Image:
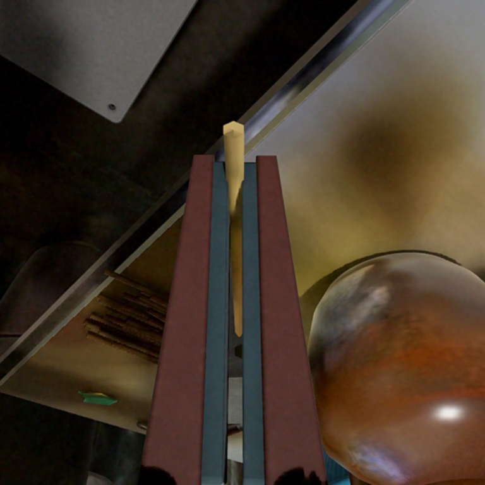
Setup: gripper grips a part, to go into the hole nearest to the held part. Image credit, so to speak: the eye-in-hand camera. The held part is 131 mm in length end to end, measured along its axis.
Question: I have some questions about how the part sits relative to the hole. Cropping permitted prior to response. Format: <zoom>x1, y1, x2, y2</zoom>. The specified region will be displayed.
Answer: <zoom>180, 270, 280, 370</zoom>
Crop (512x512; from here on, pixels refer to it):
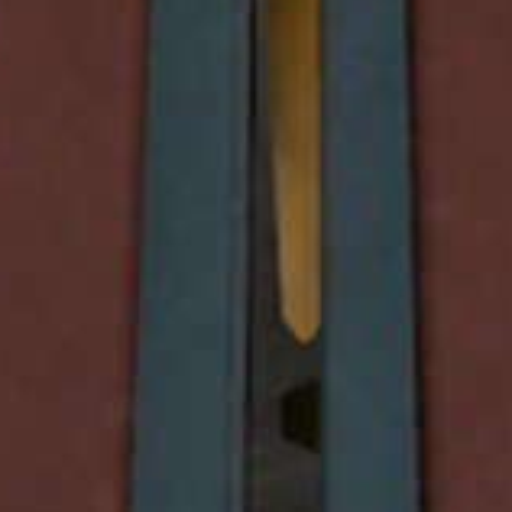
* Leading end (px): [304, 334]
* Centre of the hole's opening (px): [326, 415]
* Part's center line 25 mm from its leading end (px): [302, 246]
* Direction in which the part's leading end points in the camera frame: [0.00, 0.48, 0.88]
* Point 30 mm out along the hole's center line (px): [332, 235]
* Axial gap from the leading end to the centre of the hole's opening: 15 mm
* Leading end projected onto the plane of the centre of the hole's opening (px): [303, 418]
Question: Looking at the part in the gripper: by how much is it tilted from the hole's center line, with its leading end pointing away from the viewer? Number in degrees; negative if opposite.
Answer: 16
